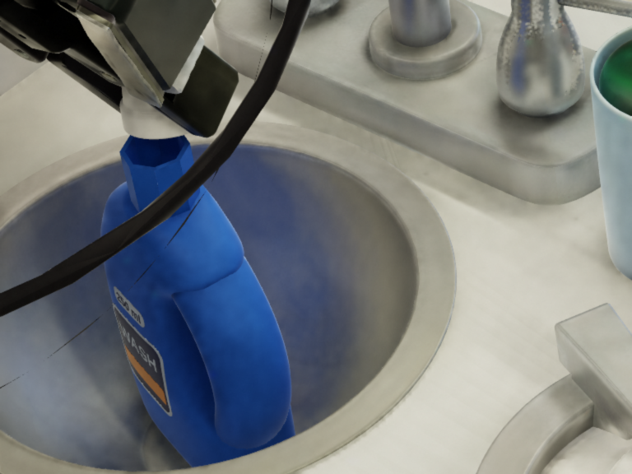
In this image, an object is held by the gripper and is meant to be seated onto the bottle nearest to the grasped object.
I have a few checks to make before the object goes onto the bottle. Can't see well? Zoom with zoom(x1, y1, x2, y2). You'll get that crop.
zoom(80, 80, 240, 240)
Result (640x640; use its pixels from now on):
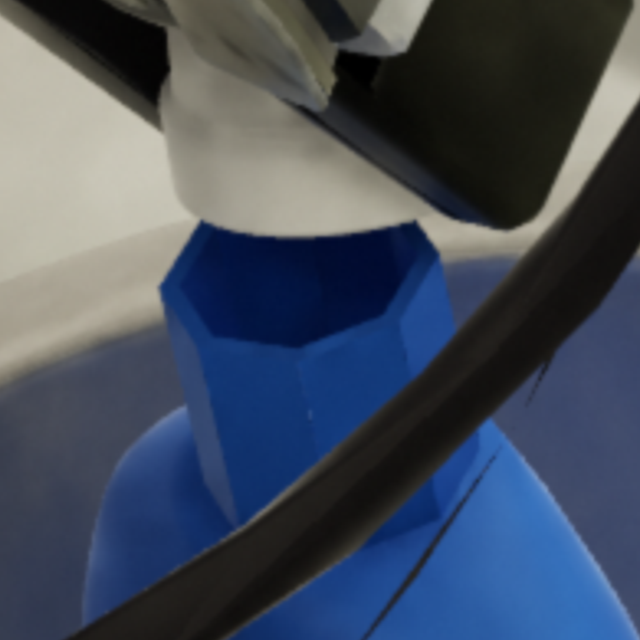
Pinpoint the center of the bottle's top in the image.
(298, 270)
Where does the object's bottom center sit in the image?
(349, 165)
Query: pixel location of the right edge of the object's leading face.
(523, 136)
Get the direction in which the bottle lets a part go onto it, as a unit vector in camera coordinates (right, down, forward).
[0.13, 0.73, 0.67]
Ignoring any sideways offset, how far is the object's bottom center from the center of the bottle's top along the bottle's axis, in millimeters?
3.9 mm
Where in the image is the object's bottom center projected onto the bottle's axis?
(289, 228)
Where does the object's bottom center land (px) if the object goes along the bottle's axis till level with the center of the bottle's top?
(358, 207)
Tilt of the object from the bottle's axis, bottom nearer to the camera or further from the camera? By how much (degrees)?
nearer, 15 degrees
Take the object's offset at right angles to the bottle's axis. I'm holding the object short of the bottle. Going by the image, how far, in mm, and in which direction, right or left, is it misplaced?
5.2 mm, right
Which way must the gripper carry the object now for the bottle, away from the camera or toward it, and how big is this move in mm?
Toward the camera, 5.5 mm.
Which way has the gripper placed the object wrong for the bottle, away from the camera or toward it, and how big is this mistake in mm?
Away from the camera, 5.5 mm.
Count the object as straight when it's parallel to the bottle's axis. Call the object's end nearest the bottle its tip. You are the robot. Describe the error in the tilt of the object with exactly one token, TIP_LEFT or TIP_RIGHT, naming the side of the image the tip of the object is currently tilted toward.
TIP_LEFT
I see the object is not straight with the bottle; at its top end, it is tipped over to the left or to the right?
It is tipped to the right.
